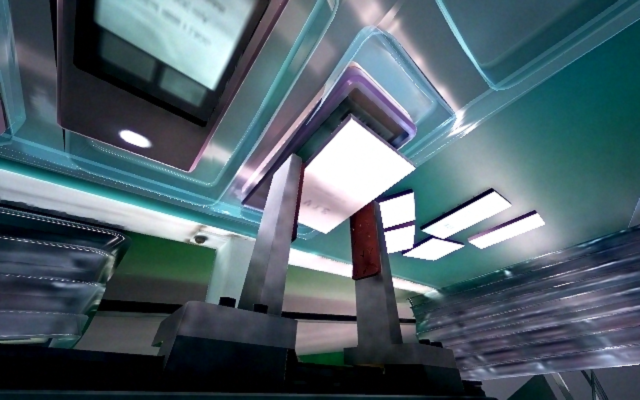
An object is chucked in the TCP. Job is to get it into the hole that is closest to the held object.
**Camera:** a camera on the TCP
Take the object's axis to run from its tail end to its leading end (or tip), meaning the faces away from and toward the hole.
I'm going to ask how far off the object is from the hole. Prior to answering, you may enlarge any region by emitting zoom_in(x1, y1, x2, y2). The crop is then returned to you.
zoom_in(160, 30, 440, 310)
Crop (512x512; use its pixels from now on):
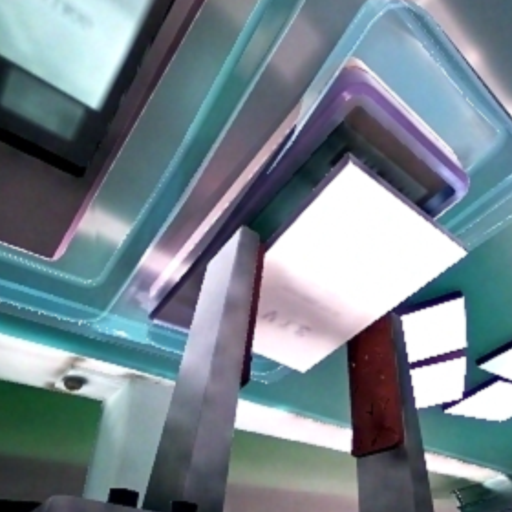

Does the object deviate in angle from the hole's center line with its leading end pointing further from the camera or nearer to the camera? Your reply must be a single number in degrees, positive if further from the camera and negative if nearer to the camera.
6

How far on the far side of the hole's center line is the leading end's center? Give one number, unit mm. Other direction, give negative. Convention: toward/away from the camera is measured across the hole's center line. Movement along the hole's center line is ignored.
1.0

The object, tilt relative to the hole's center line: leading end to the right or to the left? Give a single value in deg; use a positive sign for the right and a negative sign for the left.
4

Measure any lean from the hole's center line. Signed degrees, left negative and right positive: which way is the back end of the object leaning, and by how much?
-4°

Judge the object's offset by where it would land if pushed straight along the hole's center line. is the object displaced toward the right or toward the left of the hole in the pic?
toward the left

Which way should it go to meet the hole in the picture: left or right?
Right

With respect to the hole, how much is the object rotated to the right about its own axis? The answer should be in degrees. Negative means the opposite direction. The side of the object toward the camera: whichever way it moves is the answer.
-2

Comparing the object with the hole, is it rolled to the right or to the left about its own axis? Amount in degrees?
2 deg left
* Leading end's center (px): [319, 282]
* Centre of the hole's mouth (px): [323, 234]
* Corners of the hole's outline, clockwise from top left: [357, 101], [459, 191], [303, 315], [202, 273]
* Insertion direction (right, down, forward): [-0.13, -0.79, 0.60]
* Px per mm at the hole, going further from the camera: 2.4
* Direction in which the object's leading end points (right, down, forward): [-0.03, -0.74, 0.67]
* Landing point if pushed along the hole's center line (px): [310, 240]
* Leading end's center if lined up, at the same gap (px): [334, 276]
